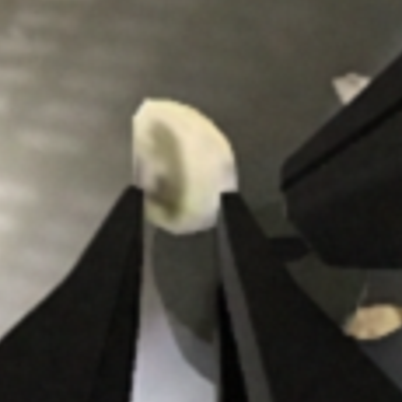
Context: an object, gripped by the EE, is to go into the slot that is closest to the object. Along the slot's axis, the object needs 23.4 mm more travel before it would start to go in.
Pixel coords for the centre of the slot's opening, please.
x=261, y=250
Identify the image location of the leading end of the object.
x=192, y=230
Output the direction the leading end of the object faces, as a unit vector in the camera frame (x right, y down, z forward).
[0.14, 0.70, 0.70]
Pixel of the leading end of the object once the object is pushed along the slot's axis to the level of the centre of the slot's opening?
x=201, y=280
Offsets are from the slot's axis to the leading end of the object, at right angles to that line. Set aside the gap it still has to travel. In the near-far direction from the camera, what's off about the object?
It's too near the camera.
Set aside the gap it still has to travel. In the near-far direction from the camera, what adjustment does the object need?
Move it farther from the camera.
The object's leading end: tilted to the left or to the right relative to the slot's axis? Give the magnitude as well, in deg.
right, 1 deg
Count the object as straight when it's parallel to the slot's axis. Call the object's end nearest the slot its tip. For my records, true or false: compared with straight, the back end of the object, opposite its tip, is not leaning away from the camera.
False
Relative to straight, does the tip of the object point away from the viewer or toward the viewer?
toward
